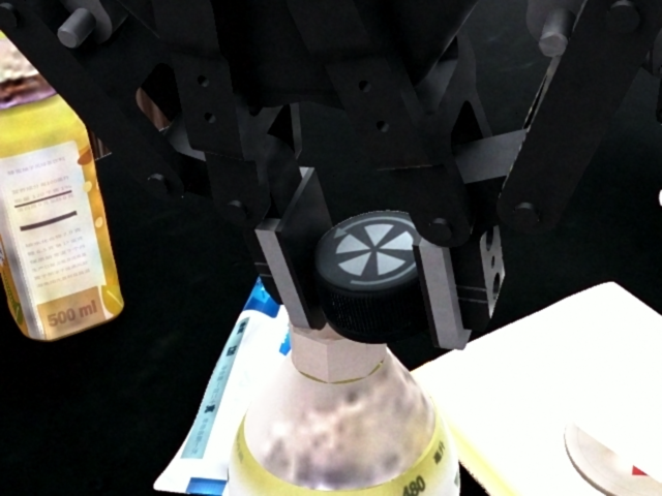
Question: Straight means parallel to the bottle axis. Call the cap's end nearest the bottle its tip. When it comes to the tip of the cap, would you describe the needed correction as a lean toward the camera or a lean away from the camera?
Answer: Toward
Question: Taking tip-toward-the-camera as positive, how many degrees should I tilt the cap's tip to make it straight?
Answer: 6.7 degrees
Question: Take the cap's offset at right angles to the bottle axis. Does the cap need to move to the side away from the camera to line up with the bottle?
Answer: Yes
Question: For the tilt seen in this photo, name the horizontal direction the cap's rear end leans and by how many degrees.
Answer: Left, 9.1°
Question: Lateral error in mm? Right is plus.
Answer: 12.5 mm
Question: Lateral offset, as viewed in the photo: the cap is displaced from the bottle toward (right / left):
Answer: Right
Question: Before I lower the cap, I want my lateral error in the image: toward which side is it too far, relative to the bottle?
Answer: The right.
